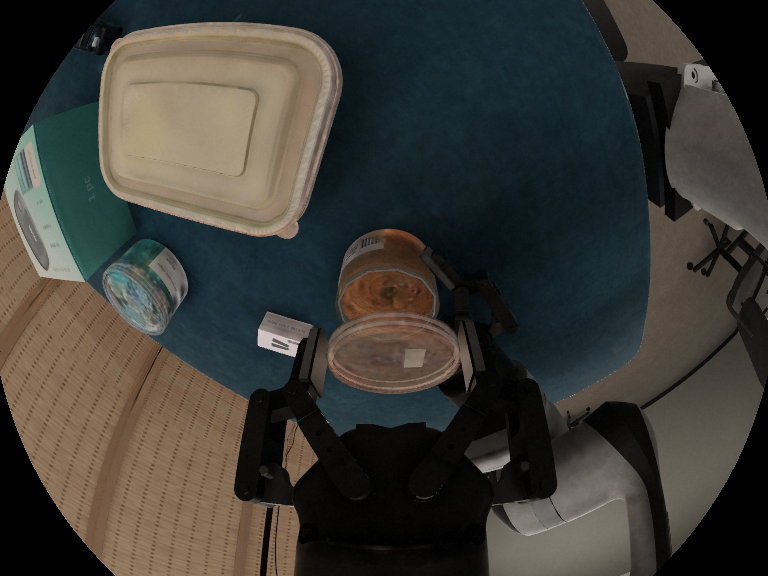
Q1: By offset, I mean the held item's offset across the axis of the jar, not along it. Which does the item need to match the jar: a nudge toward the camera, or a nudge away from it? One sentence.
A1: It needs a nudge away from the camera.

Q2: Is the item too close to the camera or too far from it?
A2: Too close

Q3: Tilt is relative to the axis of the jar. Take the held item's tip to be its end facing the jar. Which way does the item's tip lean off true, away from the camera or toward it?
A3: Toward

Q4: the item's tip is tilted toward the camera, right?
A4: yes

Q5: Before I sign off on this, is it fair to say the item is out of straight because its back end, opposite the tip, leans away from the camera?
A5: Yes

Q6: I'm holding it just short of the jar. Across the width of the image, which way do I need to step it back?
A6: To the left.

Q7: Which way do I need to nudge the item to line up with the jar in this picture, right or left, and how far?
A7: Left, 4 mm
